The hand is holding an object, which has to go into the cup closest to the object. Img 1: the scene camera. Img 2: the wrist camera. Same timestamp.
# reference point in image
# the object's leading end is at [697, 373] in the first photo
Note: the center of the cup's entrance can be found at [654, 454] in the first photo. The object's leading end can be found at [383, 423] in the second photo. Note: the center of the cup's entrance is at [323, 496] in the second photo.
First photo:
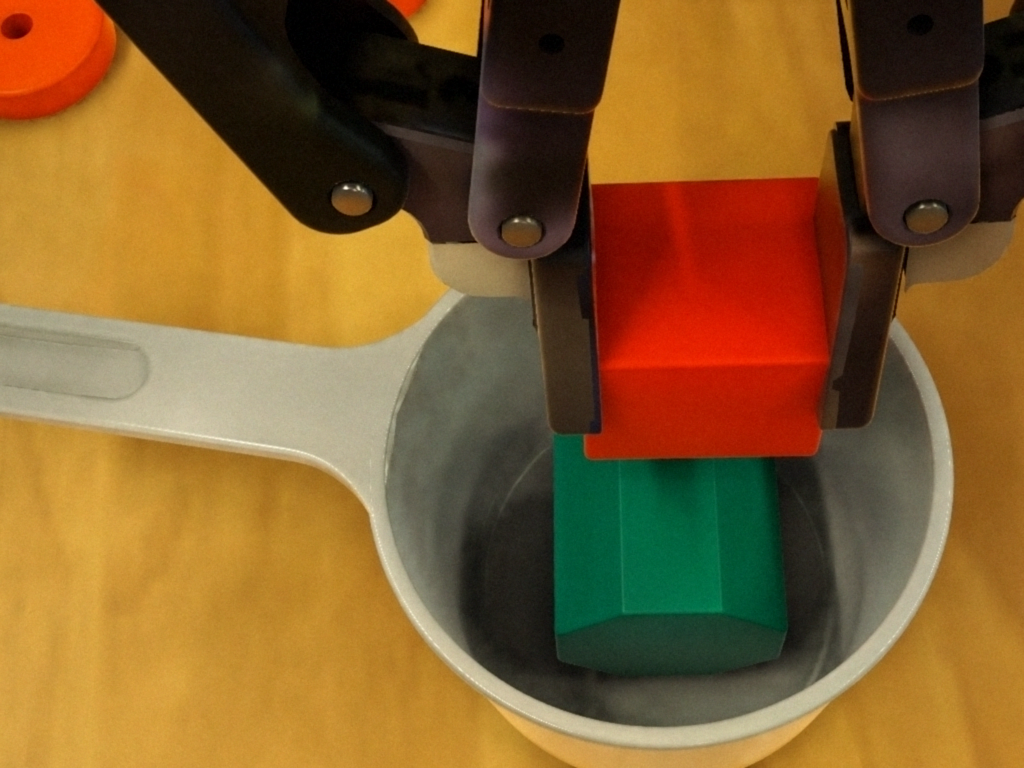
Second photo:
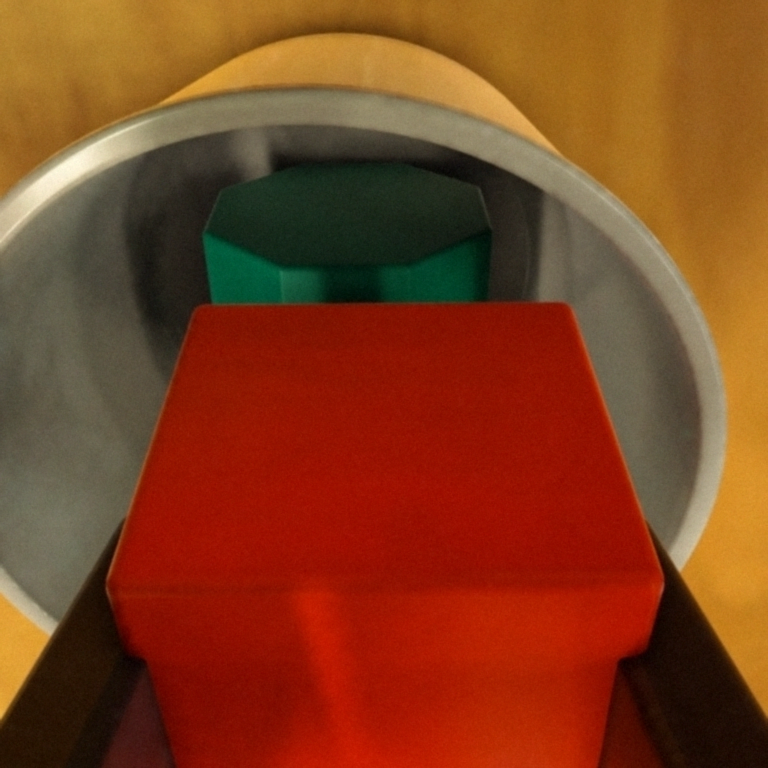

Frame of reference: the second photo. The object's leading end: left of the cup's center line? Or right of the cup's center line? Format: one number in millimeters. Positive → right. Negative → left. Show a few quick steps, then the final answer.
Leading end at [383, 423], cup at [323, 496]
Gap along the axis ≈ 2.6 mm
Pushed straight in, it lands at [383, 407]
Its miss has a component of 53.9 px right
Scale that way ≈ 9.42 px/mm
Offset = 53.9 / 9.42 = 5.7 mm
Answer: +5.7
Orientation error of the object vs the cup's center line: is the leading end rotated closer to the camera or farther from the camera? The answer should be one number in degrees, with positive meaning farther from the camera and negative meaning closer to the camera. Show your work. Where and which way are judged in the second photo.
Leading end at [383, 423]
30 mm back along its center line: [385, 684]
If it were straight, that would be at [378, 682]
The difference has a component of 1.4 px farther from the camera
At about 9.17 px/mm, that's 1.4 / 9.17 = 0.2 mm
Its rear end leans asin(0.2 / 30) = 0° that way
Answer: 0
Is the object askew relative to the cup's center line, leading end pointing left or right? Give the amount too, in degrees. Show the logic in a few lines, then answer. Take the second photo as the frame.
Leading end at [383, 423]
30 mm back along its center line: [385, 684]
If it were straight, that would be at [378, 682]
The difference has a component of 6.8 px right
At about 14.52 px/mm, that's 6.8 / 14.52 = 0.5 mm
Its rear end leans asin(0.5 / 30) = 1° that way, so its leading end points left
Answer: 1 degree left
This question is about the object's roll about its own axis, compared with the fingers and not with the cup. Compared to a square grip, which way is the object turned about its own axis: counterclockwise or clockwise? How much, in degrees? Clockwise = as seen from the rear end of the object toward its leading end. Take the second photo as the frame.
0 degrees
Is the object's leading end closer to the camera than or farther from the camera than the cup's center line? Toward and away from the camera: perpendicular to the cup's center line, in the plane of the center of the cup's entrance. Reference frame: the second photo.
Closer
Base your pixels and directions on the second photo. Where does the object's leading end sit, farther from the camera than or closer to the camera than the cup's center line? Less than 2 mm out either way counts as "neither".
Closer
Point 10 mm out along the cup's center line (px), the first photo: [654, 427]
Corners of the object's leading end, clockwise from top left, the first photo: [583, 294], [804, 288], [818, 457], [584, 462]
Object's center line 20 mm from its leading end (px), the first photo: [702, 311]
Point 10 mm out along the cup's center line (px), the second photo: [316, 562]
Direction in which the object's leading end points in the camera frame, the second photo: [0.00, -0.56, 0.83]
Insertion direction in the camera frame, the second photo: [0.01, -0.55, 0.83]
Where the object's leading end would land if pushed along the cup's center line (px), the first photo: [696, 381]
